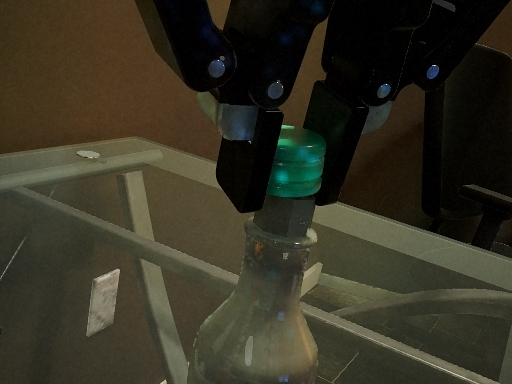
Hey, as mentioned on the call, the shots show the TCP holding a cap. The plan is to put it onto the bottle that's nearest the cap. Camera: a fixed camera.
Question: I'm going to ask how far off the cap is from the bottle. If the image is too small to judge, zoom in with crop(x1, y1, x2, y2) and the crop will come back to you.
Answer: crop(230, 90, 380, 240)
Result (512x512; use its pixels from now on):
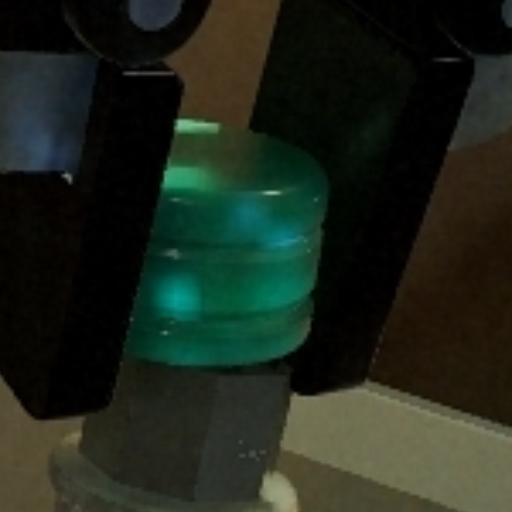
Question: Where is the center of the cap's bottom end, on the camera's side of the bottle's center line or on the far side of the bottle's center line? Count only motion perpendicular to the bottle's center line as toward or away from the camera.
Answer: Camera's side
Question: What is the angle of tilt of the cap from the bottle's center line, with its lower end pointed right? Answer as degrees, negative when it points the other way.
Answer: 4
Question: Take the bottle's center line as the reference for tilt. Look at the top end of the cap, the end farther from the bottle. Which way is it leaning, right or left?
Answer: Left
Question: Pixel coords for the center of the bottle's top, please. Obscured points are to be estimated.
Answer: (201, 341)
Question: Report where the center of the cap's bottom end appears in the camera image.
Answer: (177, 318)
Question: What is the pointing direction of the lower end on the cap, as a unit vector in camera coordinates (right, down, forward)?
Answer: [-0.11, 0.92, 0.37]
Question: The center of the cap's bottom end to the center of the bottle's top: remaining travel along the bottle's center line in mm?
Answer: 3.6 mm
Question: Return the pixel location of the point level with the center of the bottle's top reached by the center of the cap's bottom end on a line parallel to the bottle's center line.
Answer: (170, 352)
